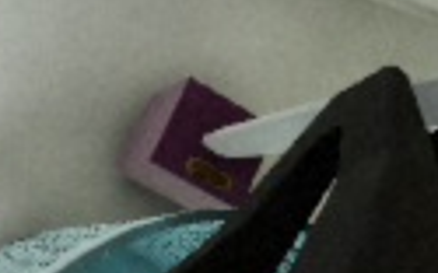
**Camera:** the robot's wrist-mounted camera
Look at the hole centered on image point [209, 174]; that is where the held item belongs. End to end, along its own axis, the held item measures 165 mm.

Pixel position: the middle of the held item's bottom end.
(214, 147)

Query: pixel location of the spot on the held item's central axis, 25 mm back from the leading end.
(254, 139)

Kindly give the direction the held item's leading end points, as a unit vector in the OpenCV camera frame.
[-0.40, 0.20, 0.89]

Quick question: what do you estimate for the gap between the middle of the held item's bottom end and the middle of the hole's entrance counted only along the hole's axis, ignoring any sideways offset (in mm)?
0.6

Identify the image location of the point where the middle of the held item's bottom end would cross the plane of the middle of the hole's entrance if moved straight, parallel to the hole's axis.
(213, 147)

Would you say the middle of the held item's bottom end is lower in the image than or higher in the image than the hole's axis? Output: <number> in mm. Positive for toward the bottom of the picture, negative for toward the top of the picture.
-6.8

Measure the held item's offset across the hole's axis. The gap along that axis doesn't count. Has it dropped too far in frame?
No

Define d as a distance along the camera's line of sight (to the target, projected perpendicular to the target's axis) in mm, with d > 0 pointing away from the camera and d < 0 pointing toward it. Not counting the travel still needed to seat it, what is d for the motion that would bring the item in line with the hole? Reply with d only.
-2.5

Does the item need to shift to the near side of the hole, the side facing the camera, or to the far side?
near

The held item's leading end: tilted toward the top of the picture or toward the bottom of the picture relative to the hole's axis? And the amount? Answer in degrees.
1° up
